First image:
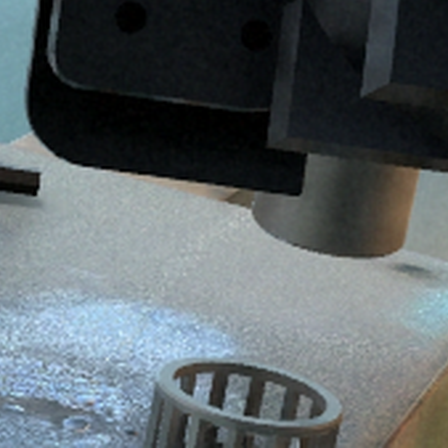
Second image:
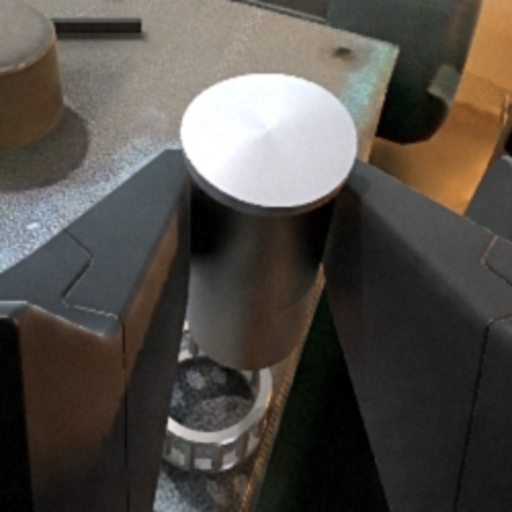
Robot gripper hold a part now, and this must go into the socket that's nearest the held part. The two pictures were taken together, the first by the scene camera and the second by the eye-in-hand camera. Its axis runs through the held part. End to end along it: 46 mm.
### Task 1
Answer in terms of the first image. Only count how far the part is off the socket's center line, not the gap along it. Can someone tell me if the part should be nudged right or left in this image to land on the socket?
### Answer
It should be nudged left.
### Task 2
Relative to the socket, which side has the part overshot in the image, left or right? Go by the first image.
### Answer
Right
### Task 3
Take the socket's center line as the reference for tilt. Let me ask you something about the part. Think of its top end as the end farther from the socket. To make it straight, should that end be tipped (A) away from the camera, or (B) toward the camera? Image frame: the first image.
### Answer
A
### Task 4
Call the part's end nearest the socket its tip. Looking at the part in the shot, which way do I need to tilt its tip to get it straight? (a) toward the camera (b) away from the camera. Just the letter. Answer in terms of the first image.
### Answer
a
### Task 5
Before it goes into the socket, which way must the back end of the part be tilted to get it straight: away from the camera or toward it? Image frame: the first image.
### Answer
The back end must be tilted 3° away from the camera.
